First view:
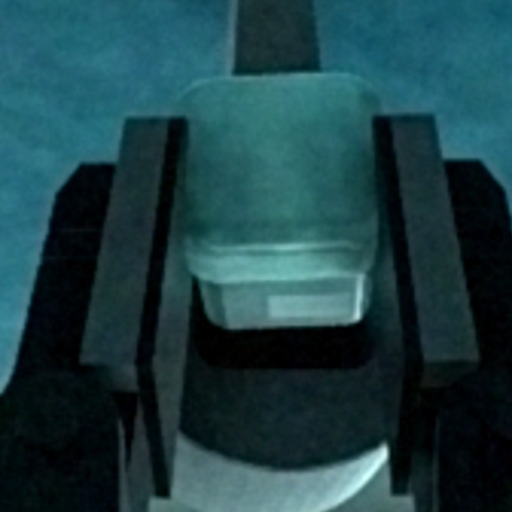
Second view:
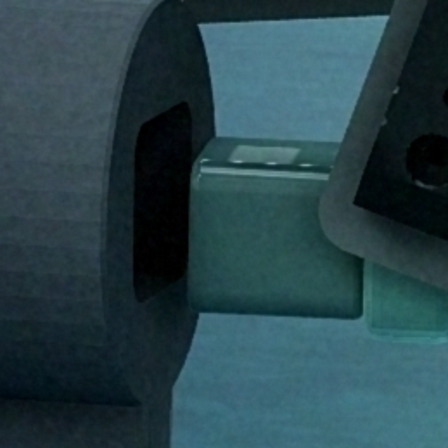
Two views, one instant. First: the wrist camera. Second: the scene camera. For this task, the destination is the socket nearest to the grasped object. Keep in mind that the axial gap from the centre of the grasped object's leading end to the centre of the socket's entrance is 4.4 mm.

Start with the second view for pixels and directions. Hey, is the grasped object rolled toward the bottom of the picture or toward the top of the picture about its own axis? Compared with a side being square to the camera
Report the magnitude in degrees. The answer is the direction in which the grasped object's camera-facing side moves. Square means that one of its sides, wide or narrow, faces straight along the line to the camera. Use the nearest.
11° down
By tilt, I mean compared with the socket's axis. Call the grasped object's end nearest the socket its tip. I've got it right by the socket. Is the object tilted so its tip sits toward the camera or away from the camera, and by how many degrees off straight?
Tip toward the camera, 8°
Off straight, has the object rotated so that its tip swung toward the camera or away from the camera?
Toward the camera
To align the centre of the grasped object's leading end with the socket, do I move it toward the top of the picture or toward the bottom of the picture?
up
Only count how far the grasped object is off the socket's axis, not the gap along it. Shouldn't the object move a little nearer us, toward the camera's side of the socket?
Yes
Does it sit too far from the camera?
Yes.
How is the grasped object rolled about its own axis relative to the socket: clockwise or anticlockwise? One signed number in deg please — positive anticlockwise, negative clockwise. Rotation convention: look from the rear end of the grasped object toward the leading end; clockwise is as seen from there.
0
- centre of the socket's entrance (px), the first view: (284, 294)
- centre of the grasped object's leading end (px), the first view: (285, 266)
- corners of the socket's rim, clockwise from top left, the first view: (195, 222), (368, 227), (378, 369), (194, 367)
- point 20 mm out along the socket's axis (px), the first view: (303, 235)
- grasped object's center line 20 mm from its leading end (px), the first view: (281, 200)
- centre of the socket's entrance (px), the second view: (162, 201)
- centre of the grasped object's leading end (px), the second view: (198, 223)
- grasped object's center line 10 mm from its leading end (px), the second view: (281, 227)
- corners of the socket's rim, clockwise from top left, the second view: (134, 128), (192, 96), (189, 272), (132, 309)
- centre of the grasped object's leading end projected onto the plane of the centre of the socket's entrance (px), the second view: (163, 221)
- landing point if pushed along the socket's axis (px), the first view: (282, 278)
